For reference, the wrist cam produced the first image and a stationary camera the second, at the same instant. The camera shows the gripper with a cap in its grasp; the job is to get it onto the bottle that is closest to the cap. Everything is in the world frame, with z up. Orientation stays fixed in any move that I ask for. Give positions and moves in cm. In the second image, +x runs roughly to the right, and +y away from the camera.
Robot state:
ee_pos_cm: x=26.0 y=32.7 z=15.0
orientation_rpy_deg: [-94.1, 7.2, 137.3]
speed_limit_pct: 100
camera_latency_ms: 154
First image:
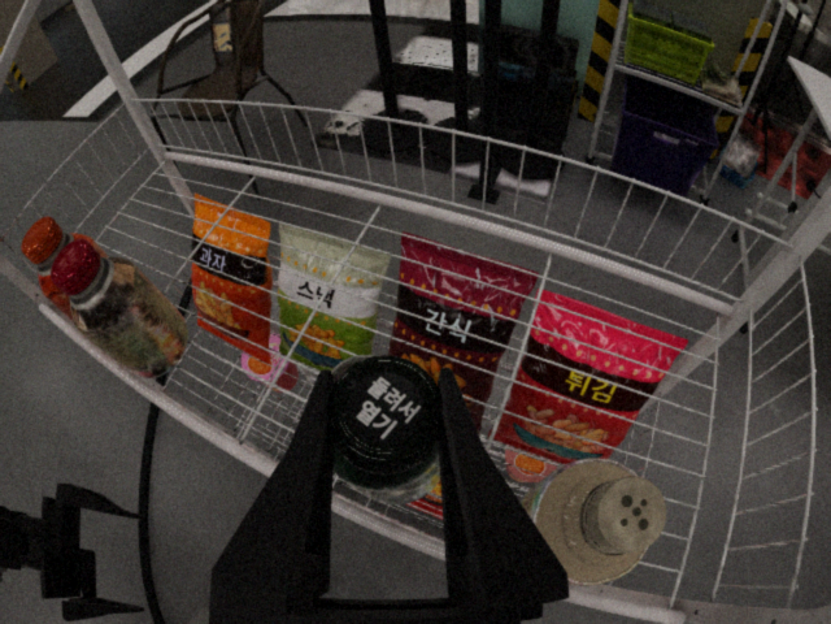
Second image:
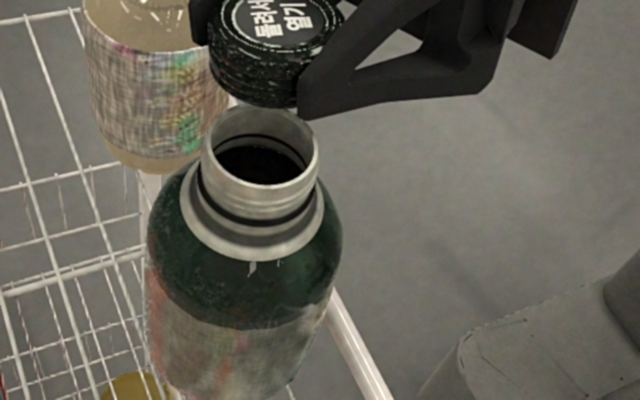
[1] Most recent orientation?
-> [-94.1, 7.2, 137.3]

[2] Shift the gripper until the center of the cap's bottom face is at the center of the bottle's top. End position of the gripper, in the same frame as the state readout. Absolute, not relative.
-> x=25.7 y=30.8 z=13.8

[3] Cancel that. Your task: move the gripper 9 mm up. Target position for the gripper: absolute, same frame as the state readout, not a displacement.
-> x=26.0 y=32.7 z=15.9
